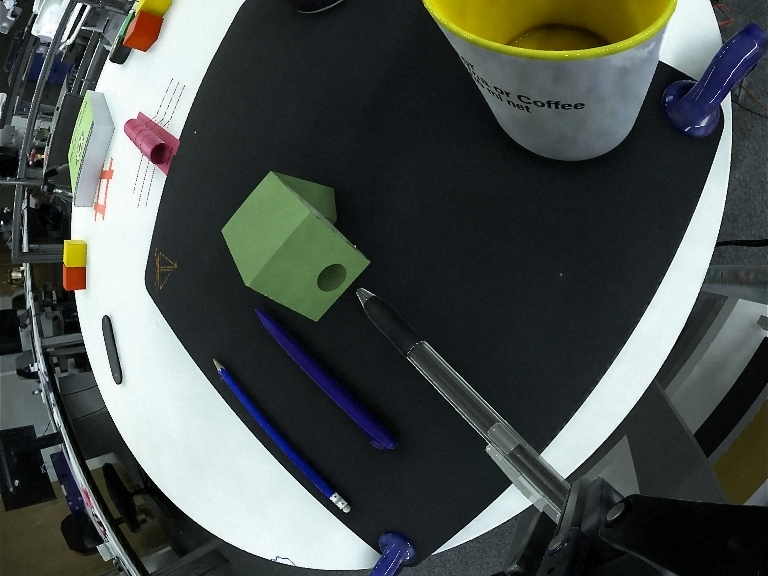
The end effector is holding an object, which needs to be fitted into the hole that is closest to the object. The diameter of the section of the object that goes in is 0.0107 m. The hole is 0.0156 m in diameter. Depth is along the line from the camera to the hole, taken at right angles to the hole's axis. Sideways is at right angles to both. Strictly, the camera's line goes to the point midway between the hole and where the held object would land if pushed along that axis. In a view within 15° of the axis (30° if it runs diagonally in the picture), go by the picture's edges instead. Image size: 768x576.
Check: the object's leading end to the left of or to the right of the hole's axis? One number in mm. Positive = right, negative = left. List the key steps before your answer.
Leading end at (359, 290), hole at (332, 277)
Gap along the axis ≈ 13.7 mm
Pushed straight in, it lands at (345, 274)
Its miss has a component of 12.1 px right
Scale that way ≈ 2.09 px/mm
Offset = 12.1 / 2.09 = 5.8 mm
Final answer: 5.8

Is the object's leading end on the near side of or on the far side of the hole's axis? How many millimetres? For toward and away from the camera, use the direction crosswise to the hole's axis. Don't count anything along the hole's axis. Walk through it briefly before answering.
Leading end at (359, 290), hole at (332, 277)
Gap along the axis ≈ 13.7 mm
Pushed straight in, it lands at (345, 274)
Its miss has a component of 6.1 px to the far side
Scale that way ≈ 1.48 px/mm
Offset = 6.1 / 1.48 = 4.1 mm
Final answer: far side, 4.1 mm

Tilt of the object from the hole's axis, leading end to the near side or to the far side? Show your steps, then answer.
Leading end at (359, 290)
50 mm back along its center line: (432, 367)
If it were straight, that would be at (427, 365)
The difference has a component of 4.8 px to the far side
At about 1.06 px/mm, that's 4.8 / 1.06 = 4.5 mm
Its rear end leans asin(4.5 / 50) = 5° that way, so its leading end points to the near side
Final answer: near side

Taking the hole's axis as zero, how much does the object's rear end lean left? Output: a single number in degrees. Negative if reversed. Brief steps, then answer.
Leading end at (359, 290)
50 mm back along its center line: (432, 367)
If it were straight, that would be at (427, 365)
The difference has a component of 3.4 px right
At about 2.63 px/mm, that's 3.4 / 2.63 = 1.3 mm
Its rear end leans asin(1.3 / 50) = 1° that way, so its leading end points left
Final answer: -1
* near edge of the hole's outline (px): (323, 268)
